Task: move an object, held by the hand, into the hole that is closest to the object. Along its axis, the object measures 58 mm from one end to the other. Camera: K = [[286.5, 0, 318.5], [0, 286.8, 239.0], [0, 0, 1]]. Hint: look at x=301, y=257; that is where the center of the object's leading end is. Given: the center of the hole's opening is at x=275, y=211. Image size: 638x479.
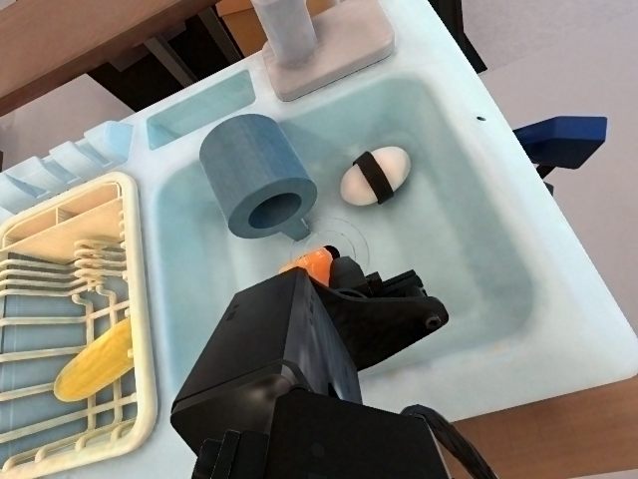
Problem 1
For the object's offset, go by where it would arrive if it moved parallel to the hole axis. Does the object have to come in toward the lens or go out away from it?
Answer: in
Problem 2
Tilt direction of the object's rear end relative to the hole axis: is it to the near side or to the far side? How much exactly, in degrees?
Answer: 16° to the far side
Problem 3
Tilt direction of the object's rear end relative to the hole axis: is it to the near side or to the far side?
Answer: far side
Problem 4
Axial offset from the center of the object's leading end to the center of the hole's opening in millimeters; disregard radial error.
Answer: 33 mm
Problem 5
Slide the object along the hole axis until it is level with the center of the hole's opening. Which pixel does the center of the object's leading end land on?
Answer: x=277, y=212
